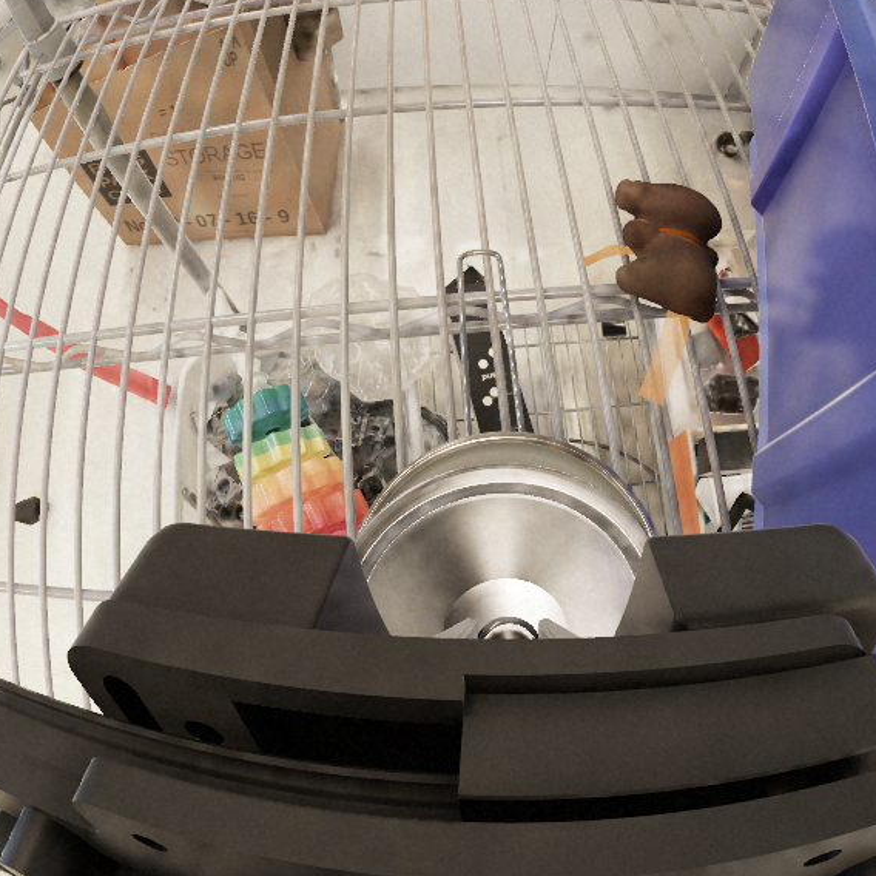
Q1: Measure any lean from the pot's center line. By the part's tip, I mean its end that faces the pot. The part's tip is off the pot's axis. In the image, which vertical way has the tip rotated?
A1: Up
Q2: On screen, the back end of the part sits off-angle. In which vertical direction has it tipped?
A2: Down
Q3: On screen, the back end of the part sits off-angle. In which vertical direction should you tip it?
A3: Up
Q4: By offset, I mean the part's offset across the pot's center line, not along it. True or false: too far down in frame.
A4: True
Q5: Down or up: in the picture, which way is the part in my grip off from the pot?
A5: down
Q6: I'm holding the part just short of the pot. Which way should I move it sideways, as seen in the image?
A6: Right.
